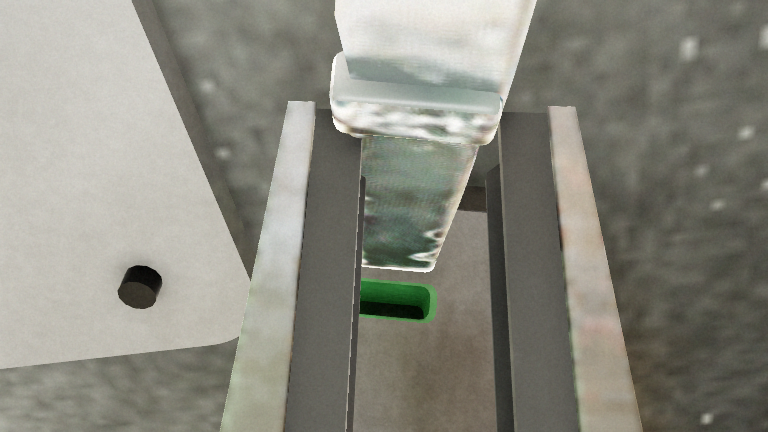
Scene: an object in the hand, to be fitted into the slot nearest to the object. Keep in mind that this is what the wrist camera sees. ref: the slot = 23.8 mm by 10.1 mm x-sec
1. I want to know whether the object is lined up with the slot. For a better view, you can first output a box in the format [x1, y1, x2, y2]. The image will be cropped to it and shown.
[270, 130, 480, 340]
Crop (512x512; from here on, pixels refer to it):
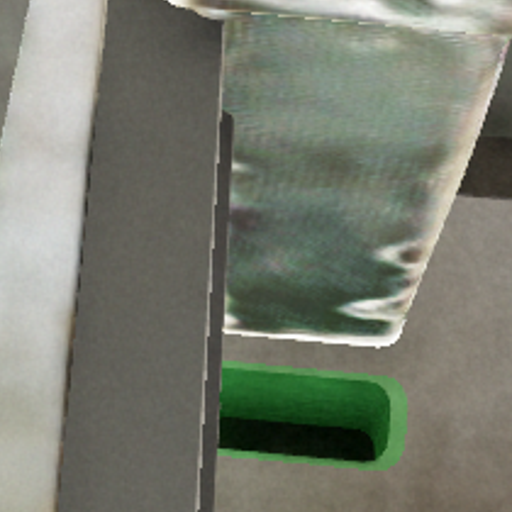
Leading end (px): (304,310)
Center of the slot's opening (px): (292,414)
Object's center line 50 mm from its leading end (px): (324,168)
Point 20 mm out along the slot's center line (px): (295,381)
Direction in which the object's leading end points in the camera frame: [-0.02, 0.29, 0.96]
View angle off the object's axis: 14.0°
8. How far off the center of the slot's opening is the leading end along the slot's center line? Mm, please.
Unclear when looking along the axis: about 7 to 31 mm. A side view would settle it.
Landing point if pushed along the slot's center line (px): (300,359)
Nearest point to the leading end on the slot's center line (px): (296,371)
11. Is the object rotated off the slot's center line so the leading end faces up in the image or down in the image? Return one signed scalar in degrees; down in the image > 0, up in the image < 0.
-0.1
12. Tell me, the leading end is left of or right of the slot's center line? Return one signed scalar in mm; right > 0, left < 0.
0.9
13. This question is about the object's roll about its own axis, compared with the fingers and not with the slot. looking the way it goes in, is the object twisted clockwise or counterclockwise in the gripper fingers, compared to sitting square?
clockwise
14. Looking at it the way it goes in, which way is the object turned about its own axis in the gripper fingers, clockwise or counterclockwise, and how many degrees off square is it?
3.2° clockwise
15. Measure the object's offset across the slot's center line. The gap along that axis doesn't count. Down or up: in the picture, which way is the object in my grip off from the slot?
up
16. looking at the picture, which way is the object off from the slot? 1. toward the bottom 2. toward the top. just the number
2
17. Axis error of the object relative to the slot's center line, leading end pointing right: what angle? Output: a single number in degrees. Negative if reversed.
-0.6
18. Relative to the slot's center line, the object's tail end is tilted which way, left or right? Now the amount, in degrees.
Right, 0.6°
